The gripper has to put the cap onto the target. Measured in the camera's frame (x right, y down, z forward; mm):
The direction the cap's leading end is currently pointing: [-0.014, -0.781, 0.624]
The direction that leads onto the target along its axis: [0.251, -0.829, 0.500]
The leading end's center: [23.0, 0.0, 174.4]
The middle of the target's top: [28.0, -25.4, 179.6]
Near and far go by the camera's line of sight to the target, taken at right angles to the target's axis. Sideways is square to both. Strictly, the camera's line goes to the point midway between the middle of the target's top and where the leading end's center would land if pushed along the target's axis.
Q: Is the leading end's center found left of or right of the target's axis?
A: Right

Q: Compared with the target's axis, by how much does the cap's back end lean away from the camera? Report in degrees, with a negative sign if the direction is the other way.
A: -8

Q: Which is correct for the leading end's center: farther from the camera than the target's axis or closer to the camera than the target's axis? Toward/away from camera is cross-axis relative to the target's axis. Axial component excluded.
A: Farther

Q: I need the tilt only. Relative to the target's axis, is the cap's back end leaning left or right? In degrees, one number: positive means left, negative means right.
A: -15
